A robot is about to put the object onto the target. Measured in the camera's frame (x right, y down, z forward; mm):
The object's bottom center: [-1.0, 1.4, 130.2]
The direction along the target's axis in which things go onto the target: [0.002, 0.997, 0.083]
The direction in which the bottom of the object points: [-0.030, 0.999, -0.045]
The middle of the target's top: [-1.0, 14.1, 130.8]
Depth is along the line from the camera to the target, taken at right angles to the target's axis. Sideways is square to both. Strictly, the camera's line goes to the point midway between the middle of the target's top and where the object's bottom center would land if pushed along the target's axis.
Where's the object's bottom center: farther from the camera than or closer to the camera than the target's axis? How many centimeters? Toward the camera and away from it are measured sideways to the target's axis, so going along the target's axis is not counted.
Farther, 0.04 cm

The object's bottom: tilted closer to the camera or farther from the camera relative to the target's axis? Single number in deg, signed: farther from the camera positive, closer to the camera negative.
-7

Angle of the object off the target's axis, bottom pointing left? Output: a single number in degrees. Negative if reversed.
2
